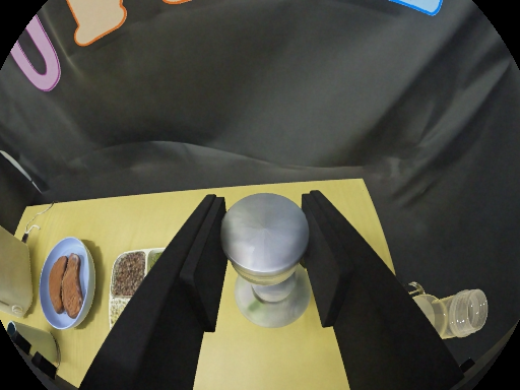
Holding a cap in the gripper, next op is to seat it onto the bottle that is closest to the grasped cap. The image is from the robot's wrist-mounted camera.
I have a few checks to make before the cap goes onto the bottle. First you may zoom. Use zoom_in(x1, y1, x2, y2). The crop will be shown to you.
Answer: zoom_in(220, 210, 350, 340)
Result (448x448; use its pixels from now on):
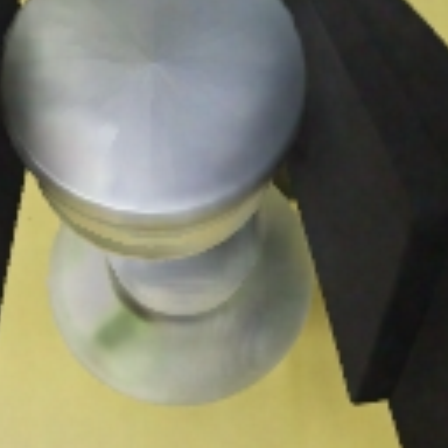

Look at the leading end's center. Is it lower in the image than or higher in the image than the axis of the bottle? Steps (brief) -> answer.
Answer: Leading end at [154, 142], bottle at [183, 220]
Gap along the axis ≈ 32.6 mm
Pushed straight on, it lands at [160, 210]
Its miss has a component of 10.9 px up in the image
Scale that way ≈ 5.88 px/mm
Offset = 10.9 / 5.88 = 1.9 mm
Answer: higher

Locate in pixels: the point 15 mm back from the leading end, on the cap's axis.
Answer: [153, 94]

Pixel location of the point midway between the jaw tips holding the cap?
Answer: [150, 38]

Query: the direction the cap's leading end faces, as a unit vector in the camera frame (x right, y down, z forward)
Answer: [0.03, 0.58, 0.82]

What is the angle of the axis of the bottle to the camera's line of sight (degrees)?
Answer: 13

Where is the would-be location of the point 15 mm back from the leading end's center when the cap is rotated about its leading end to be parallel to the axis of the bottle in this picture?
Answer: [150, 91]

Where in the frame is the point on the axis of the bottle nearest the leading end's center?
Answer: [185, 156]

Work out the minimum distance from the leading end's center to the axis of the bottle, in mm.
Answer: 4.1
